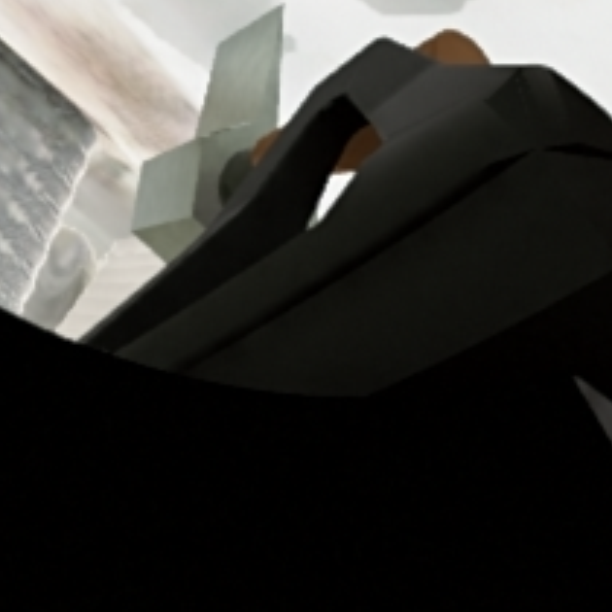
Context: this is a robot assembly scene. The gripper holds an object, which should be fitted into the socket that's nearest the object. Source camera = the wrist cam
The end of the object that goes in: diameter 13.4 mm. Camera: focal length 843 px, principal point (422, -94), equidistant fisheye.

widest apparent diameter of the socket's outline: 93 px
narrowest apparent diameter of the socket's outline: 79 px

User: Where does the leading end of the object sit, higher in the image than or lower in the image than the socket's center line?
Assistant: higher

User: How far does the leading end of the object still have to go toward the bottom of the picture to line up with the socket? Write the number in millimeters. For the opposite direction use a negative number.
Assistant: +4.5
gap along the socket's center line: 5.1 mm
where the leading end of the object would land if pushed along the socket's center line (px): (250, 166)
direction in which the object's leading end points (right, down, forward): [-0.79, 0.41, 0.45]
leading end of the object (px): (265, 161)

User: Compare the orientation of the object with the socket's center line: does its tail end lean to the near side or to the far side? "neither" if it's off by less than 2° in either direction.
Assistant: far side

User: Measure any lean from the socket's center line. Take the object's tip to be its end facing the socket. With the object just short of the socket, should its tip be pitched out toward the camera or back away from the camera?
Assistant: Back away from the camera

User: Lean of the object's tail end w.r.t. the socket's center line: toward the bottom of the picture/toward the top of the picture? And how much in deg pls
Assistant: 1° up
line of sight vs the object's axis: 46°
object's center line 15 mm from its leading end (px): (334, 138)
